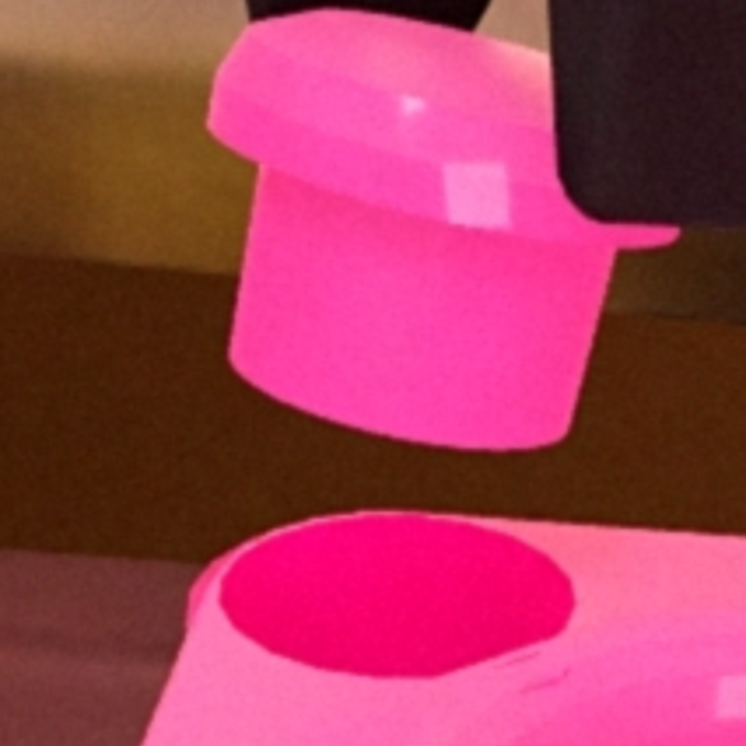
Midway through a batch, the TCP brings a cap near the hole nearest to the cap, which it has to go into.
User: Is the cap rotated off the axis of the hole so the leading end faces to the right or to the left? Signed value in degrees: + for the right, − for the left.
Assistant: -10

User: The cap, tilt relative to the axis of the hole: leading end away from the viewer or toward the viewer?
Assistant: toward

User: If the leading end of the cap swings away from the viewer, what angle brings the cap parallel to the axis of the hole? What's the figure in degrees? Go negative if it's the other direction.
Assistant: 7

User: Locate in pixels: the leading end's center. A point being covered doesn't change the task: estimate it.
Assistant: (401,387)

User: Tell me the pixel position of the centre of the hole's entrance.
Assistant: (399,593)

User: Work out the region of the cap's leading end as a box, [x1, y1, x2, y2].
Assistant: [230, 330, 569, 448]

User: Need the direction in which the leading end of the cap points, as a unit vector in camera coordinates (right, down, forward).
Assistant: [-0.24, 0.91, 0.33]

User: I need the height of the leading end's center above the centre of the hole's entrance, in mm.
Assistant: 15 mm

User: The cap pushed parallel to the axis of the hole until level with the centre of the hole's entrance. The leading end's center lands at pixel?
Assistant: (396,593)

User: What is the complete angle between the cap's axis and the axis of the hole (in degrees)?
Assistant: 12°
